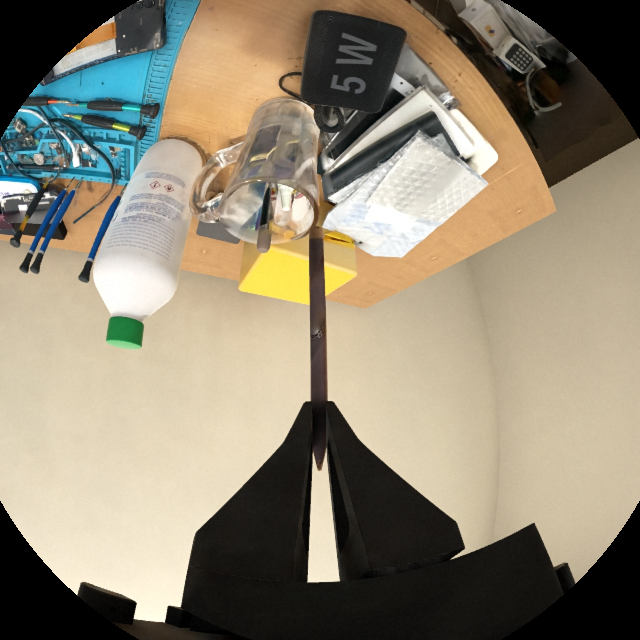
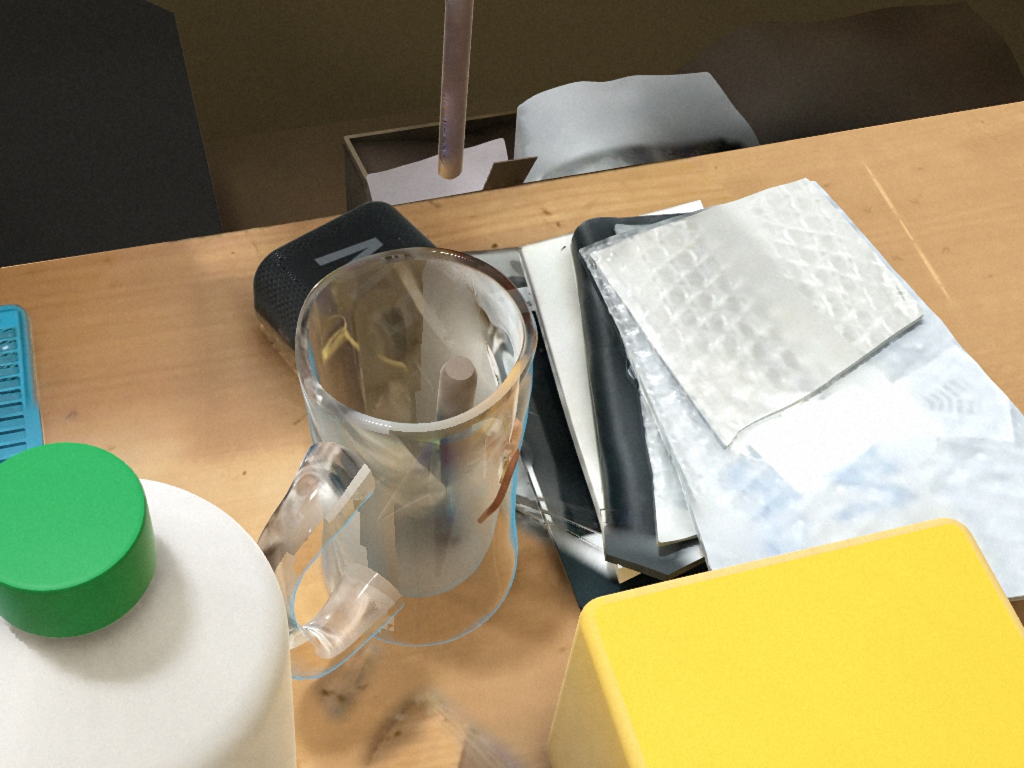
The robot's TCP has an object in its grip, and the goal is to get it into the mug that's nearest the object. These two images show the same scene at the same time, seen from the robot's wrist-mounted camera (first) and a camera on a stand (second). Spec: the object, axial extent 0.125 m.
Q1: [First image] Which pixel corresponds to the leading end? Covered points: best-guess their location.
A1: (316,229)

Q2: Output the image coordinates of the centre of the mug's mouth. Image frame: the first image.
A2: (267,216)

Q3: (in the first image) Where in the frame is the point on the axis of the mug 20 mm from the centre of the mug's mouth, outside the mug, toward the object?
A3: (265,239)

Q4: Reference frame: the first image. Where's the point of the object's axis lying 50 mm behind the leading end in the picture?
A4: (317,311)

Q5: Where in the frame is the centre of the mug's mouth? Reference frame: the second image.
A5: (415,334)

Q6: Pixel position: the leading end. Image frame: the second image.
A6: (449,172)

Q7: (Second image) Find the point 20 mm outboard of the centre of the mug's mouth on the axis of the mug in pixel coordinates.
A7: (416,290)

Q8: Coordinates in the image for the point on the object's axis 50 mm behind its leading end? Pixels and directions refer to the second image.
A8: (456,37)

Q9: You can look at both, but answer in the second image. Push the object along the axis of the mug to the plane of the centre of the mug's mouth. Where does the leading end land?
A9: (446,240)

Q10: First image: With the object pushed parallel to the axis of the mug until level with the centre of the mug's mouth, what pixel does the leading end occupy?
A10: (315,194)

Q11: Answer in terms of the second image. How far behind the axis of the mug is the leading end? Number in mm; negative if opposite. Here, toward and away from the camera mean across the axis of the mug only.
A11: +38

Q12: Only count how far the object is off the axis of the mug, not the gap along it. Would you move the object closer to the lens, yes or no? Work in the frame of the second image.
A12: Yes

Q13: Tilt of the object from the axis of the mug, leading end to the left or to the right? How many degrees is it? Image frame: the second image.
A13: left, 0.3 degrees

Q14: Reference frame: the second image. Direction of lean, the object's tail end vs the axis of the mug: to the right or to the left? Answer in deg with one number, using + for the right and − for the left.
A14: +0.3

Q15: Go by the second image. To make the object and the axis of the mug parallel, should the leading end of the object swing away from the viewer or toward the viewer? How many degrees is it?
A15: toward, 0.9 degrees
